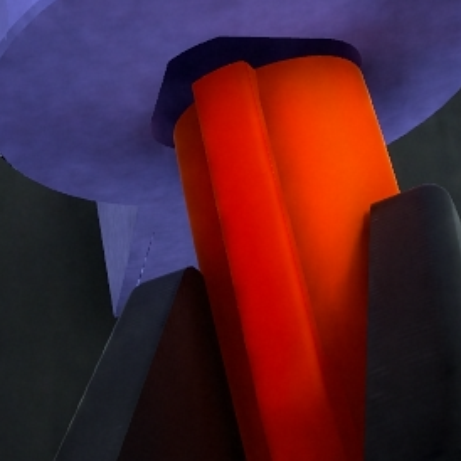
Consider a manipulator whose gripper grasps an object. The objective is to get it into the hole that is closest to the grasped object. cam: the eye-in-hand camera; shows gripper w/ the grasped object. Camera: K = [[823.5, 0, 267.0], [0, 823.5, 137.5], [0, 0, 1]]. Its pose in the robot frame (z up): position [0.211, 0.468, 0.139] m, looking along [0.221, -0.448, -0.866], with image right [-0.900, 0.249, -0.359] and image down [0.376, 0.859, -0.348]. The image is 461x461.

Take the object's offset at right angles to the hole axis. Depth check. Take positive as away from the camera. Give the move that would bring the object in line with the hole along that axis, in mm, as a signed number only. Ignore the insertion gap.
-1.4

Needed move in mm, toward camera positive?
1.4 mm

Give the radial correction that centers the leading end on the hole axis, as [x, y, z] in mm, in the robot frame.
[0.6, 0.0, 1.7]

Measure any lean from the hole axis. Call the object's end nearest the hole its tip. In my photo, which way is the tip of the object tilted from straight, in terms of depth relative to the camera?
Away from the camera

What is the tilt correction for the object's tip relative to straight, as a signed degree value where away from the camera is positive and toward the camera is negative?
-2°

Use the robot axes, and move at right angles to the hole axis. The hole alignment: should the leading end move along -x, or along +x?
+x

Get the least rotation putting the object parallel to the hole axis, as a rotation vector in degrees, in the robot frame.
[-2, 0, 0]

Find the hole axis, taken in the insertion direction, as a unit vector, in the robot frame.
[-0.02, -1.00, 0.00]

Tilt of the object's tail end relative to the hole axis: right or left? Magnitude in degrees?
Left, 1°

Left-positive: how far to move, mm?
1.0 mm

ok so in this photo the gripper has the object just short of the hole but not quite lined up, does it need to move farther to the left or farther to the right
farther to the left
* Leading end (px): (262, 104)
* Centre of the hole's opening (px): (250, 95)
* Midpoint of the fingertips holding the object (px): (322, 315)
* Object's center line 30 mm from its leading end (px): (329, 374)
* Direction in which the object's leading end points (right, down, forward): [-0.21, -0.86, 0.47]
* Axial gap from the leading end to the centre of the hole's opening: 0.7 mm
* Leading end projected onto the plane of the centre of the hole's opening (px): (261, 99)
